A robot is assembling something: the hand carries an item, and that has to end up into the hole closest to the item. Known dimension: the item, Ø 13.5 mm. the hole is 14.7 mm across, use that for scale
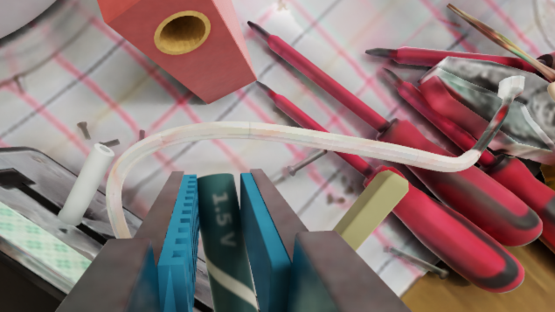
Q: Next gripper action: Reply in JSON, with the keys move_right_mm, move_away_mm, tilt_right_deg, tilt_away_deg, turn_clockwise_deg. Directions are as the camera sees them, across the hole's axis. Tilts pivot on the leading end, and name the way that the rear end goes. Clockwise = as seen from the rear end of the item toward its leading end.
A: {"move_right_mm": 5.1, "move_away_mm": -1.5, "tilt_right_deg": 8, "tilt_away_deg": 1, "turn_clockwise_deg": 0}
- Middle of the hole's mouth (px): [182, 34]
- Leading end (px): [212, 177]
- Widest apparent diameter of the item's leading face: 43 px
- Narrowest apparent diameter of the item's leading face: 8 px
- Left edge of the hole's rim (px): [160, 42]
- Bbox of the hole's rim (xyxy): [159, 15, 205, 51]
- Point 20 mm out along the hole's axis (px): [202, 96]
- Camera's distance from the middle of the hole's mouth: 10.6 cm
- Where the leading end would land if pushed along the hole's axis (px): [168, 43]
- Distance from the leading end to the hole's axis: 5.3 mm
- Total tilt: 8 degrees
